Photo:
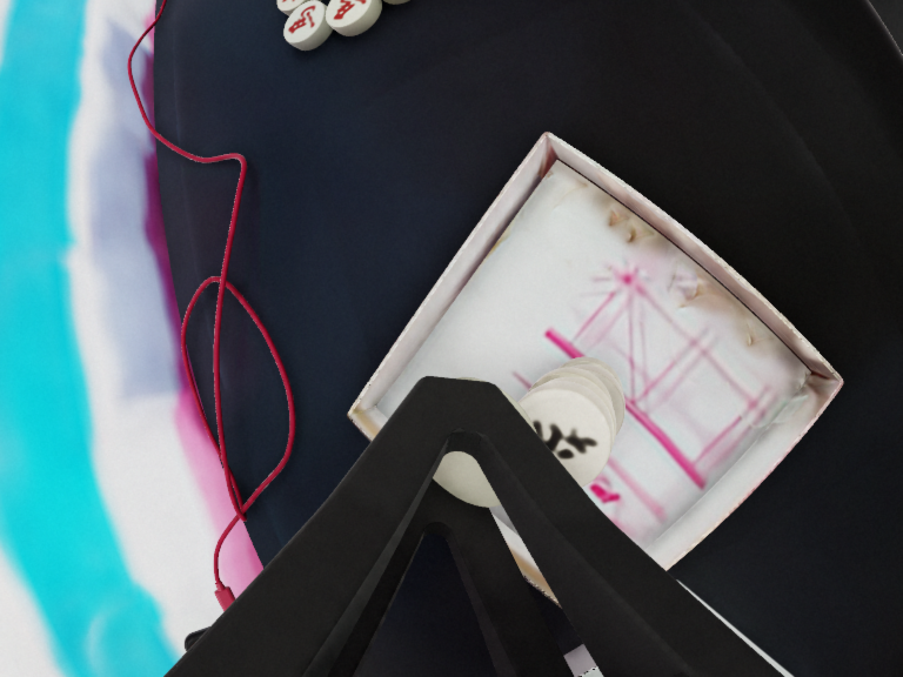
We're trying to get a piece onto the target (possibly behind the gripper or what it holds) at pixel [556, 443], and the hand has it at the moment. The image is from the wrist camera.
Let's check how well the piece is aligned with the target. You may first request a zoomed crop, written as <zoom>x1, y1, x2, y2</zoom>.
<zoom>360, 290, 680, 610</zoom>
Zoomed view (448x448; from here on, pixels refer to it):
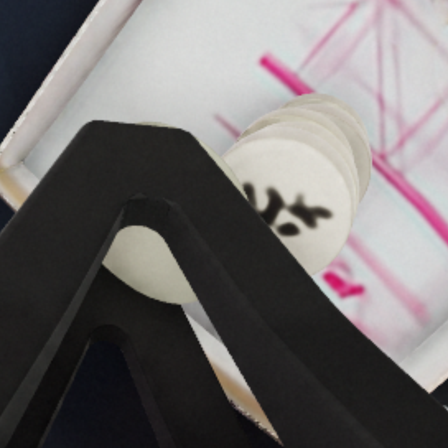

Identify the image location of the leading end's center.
(177,195)

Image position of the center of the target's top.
(275,214)

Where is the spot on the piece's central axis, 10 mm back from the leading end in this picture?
(138,234)

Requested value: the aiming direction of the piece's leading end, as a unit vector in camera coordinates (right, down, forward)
[0.60, -0.42, 0.68]

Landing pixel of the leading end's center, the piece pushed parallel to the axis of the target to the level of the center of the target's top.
(200,173)

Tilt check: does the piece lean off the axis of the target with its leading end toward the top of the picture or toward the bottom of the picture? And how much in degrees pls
up, 20°

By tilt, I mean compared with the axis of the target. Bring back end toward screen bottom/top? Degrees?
Toward screen top, 20°

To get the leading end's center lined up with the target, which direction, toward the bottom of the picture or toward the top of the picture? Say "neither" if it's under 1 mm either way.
down

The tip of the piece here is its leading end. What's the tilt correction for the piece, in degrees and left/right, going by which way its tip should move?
17° left

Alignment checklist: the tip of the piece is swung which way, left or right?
right

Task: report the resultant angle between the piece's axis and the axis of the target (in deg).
27°
